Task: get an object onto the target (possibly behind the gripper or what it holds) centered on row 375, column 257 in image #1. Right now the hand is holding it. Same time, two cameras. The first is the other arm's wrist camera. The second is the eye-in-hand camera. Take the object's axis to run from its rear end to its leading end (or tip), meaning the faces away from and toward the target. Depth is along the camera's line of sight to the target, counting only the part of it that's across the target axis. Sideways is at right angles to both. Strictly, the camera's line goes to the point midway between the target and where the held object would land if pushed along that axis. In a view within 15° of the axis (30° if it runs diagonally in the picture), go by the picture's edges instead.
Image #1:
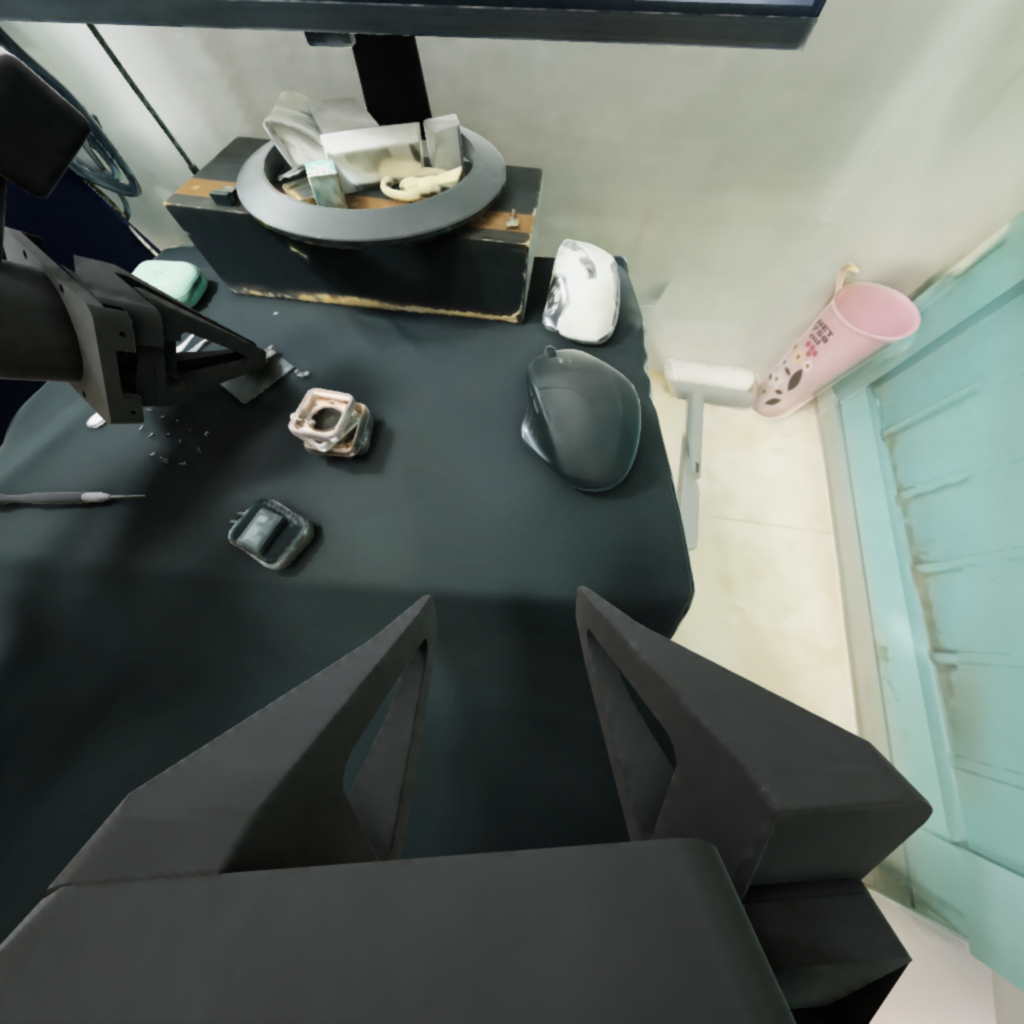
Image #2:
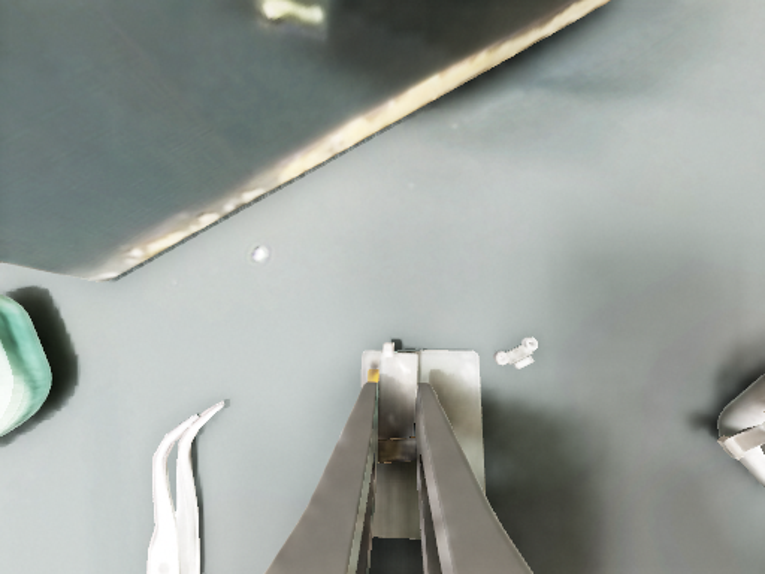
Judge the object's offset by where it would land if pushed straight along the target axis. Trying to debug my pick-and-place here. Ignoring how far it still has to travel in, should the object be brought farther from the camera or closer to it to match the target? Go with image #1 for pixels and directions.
Closer

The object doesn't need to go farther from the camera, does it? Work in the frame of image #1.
No, it doesn't.

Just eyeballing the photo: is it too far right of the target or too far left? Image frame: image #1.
It's too far right.

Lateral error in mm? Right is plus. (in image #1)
9.8 mm
